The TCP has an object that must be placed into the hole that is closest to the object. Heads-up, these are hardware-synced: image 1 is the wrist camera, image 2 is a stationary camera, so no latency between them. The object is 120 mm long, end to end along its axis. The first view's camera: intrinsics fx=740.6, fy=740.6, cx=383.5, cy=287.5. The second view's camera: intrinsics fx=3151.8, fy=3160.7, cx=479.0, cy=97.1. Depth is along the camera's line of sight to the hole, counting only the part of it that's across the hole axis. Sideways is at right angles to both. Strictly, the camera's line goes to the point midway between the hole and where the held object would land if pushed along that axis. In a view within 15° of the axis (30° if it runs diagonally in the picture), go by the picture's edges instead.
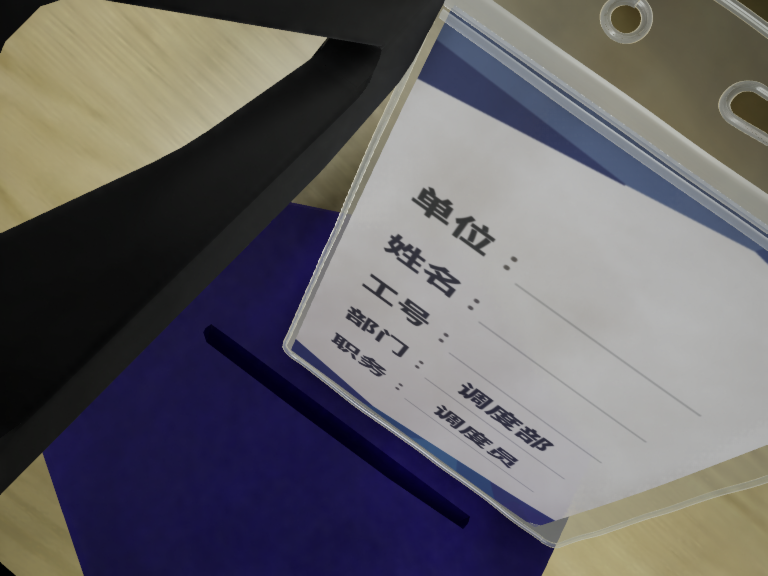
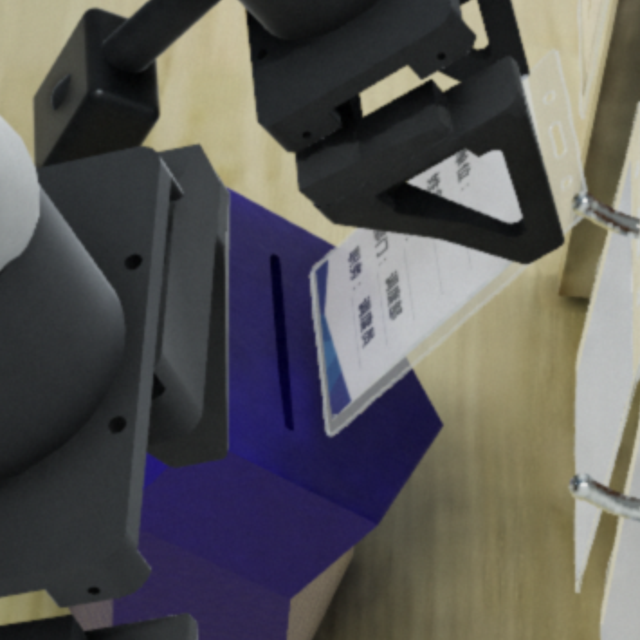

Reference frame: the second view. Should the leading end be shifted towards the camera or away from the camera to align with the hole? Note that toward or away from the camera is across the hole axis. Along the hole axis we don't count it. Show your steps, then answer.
The second view: leading end at (317, 353), hole at (281, 338)
The first view: leading end at (414, 447), hole at (334, 427)
Let g be the gap along the axis, d the offset away from the second view's camera, and s the offset downward in the second view
s ≈ 11.3 mm
In the second view it looks 5.4 mm out along the axis: 0.85 g + 0.53 d = 5.4
In the first view it looks 16.6 mm across the axis (right is positive): -0.87 d + 0.5 s = 16.6
Solving: g = 14.2 mm, d = -12.6 mm
Answer: away
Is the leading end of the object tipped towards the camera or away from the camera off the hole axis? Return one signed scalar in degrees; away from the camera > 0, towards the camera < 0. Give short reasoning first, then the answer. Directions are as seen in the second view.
Leading end at (317, 353)
50 mm back along its center line: (420, 262)
If it were straight, that would be at (419, 261)
The difference has a component of 1.2 px away from the camera
At about 1.58 px/mm, that's 1.2 / 1.58 = 0.8 mm
Its tail end leans asin(0.8 / 50) = 1° that way, so its leading end points towards the camera
Answer: -1
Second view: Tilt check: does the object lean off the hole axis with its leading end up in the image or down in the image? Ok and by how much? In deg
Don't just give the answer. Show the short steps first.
Leading end at (317, 353)
50 mm back along its center line: (420, 262)
If it were straight, that would be at (419, 261)
The difference has a component of 1.5 px down in the image
At about 3.22 px/mm, that's 1.5 / 3.22 = 0.5 mm
Its tail end leans asin(0.5 / 50) = 1° that way, so its leading end points up in the image
Answer: 1° up
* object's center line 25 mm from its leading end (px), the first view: (455, 414)
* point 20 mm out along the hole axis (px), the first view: (355, 402)
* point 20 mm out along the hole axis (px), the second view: (320, 303)
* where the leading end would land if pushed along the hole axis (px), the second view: (288, 379)
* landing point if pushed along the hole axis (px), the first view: (395, 462)
